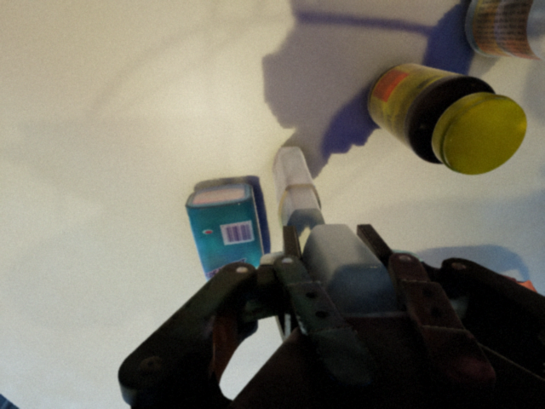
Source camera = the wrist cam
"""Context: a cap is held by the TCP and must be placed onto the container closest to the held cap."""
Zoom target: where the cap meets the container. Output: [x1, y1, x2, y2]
[190, 139, 460, 409]
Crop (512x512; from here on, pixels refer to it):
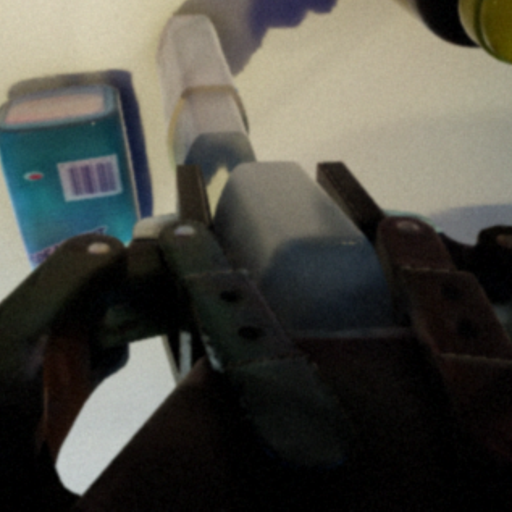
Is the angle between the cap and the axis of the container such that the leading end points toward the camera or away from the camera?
Away
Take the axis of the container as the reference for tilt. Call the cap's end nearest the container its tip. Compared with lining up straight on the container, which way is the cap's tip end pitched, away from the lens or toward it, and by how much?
Away from the lens, 15°
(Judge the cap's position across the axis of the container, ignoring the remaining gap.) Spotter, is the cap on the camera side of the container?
Yes
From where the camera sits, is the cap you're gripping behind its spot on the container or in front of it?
In front
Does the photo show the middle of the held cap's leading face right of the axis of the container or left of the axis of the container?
Right
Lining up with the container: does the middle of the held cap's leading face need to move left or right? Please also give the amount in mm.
Left, 8.3 mm
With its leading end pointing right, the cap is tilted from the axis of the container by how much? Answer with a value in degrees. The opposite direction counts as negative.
-5
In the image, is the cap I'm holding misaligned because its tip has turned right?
No
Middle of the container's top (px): (219, 186)
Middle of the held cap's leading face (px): (265, 244)
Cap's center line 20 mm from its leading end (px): (286, 284)
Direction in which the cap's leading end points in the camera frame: [-0.05, -0.25, 0.97]
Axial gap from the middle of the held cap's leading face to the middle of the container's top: 33.4 mm
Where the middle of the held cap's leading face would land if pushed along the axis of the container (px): (242, 170)
